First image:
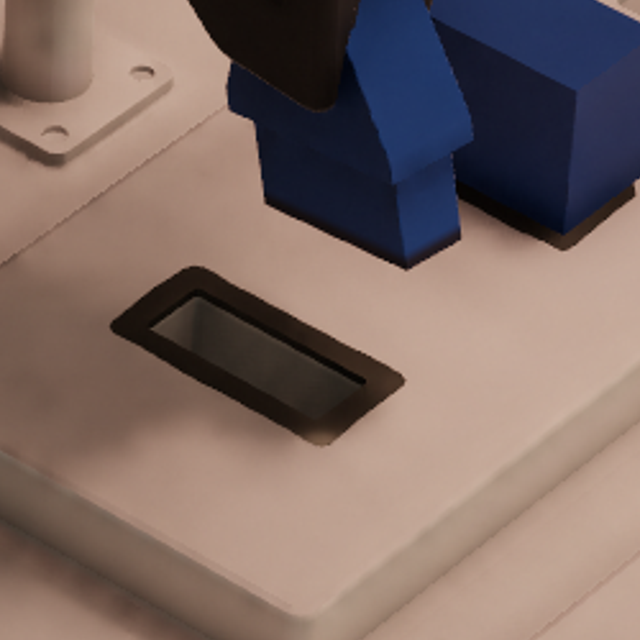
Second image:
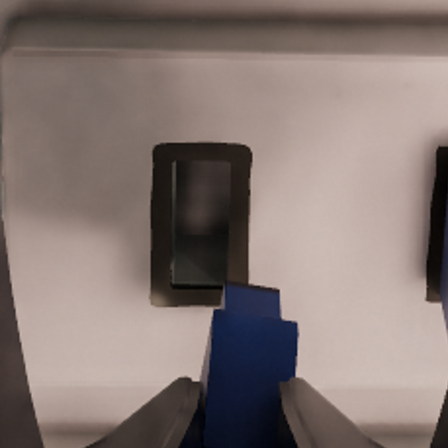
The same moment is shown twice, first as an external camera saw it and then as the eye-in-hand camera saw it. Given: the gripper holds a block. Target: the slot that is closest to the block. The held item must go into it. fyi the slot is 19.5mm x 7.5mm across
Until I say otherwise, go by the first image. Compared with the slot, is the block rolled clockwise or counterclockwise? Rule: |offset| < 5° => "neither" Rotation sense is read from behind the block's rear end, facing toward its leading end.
Clockwise

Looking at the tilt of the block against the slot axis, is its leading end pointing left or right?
Right

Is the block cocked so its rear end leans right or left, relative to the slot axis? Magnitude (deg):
Left, 10.2°

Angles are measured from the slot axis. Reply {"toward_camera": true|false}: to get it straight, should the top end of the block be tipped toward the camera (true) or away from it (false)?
{"toward_camera": true}

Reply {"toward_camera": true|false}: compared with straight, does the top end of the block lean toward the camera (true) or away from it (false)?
{"toward_camera": false}
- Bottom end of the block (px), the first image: (362,221)
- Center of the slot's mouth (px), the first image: (256,353)
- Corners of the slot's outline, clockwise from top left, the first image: (142,325), (196,286), (370,380), (316,421)
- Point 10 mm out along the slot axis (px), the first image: (261,263)
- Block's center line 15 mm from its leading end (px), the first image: (342,70)
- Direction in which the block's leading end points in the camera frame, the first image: [0.14, 0.86, 0.50]
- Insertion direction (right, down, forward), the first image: [-0.03, 0.79, 0.62]
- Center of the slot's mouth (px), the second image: (200,226)
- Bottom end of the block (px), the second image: (237,358)
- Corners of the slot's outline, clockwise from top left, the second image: (171,159), (231,160), (228,290), (169,289)
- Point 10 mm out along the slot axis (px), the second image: (197,279)
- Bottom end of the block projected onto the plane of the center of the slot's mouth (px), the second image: (239,271)
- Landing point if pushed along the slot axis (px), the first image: (352,359)

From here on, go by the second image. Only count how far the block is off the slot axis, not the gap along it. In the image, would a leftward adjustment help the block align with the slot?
Yes

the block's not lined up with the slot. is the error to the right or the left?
to the right
